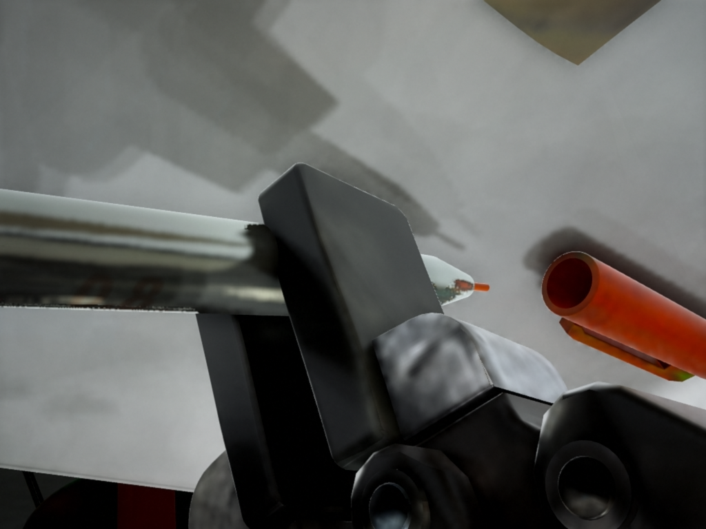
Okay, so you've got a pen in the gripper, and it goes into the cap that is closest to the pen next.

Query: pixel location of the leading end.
(486, 287)
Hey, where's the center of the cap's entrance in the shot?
(569, 283)
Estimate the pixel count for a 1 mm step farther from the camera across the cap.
4.5
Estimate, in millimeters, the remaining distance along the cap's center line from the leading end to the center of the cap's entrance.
15 mm
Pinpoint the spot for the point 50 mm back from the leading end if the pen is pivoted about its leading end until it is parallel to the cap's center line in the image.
(261, 188)
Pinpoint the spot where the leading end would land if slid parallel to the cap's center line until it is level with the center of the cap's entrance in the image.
(535, 309)
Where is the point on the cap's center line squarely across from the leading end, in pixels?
(520, 259)
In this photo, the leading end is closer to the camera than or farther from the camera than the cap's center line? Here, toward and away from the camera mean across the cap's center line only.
Farther
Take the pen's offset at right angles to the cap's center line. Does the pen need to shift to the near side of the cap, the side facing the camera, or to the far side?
near
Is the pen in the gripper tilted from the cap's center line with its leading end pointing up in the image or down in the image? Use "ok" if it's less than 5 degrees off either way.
Up
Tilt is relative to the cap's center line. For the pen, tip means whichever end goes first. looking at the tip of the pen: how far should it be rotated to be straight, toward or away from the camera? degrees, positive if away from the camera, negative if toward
-16°
